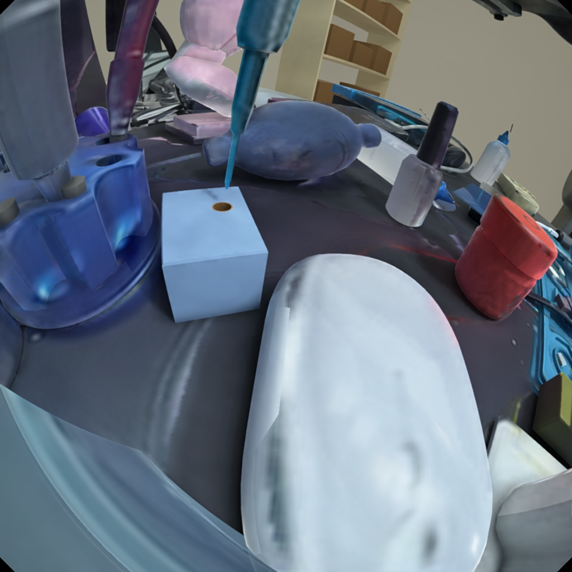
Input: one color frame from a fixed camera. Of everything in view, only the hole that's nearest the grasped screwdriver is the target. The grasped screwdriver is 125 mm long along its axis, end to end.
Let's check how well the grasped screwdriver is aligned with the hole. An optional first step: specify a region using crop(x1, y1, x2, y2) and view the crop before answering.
crop(150, 90, 300, 240)
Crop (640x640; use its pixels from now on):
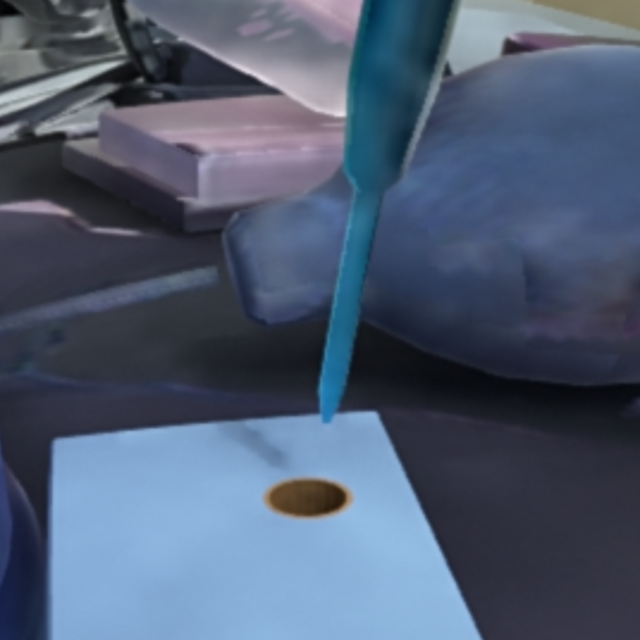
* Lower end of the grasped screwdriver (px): (326, 422)
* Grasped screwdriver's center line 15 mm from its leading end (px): (361, 226)
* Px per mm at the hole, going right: 13.6
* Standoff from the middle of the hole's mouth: 5.4 mm
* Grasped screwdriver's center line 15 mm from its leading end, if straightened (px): (339, 226)
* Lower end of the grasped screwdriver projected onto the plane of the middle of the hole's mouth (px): (323, 485)
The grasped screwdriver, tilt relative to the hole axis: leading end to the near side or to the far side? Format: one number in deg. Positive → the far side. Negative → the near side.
-2
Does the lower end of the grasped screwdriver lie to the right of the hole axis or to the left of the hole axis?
Right
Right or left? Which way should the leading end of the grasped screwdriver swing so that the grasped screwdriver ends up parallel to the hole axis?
Right
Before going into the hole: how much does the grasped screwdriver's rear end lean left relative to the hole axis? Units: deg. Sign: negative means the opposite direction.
-6
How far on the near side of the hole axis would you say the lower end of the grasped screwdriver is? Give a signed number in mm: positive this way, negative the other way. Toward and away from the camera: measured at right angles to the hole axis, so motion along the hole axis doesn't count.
-1.8
